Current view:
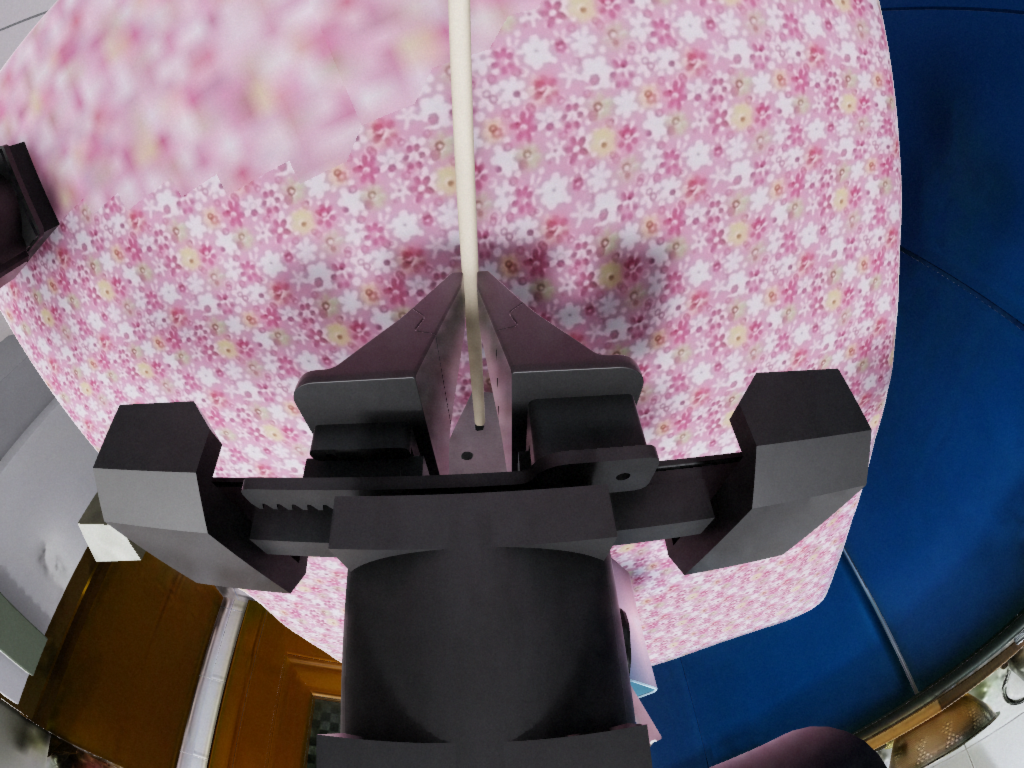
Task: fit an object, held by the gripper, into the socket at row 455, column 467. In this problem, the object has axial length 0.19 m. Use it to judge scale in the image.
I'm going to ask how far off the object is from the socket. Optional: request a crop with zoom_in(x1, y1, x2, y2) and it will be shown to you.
zoom_in(420, 340, 550, 470)
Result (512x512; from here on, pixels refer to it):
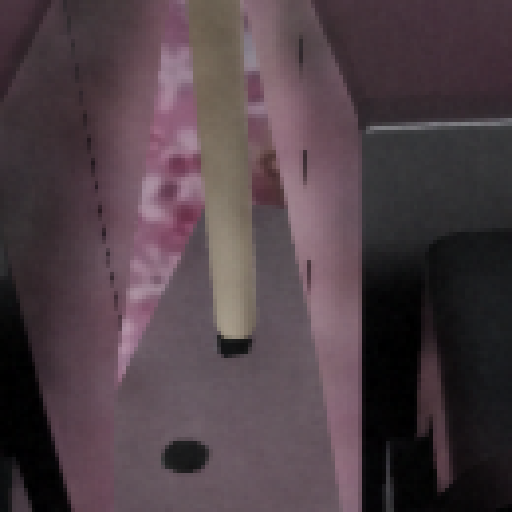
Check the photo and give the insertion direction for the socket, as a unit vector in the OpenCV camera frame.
[0.02, 0.83, 0.56]
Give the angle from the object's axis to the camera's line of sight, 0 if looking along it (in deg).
50
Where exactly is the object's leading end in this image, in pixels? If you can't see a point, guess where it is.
[236, 327]
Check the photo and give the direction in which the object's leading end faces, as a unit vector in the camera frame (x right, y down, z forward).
[0.01, 0.82, 0.57]
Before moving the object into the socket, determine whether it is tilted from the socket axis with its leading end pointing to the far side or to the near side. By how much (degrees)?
1 degree to the far side
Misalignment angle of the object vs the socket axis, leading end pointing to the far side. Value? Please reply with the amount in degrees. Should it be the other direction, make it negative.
+1
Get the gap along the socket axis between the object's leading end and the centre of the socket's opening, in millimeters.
19.8
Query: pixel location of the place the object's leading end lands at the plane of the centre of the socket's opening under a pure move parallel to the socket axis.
[248, 462]
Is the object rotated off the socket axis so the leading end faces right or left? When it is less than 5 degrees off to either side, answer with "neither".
neither
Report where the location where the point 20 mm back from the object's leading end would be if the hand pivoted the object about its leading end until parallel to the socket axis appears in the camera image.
[224, 173]
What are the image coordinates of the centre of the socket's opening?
[185, 456]
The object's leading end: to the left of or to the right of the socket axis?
right
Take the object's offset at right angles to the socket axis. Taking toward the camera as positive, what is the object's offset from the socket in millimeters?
2.1 mm
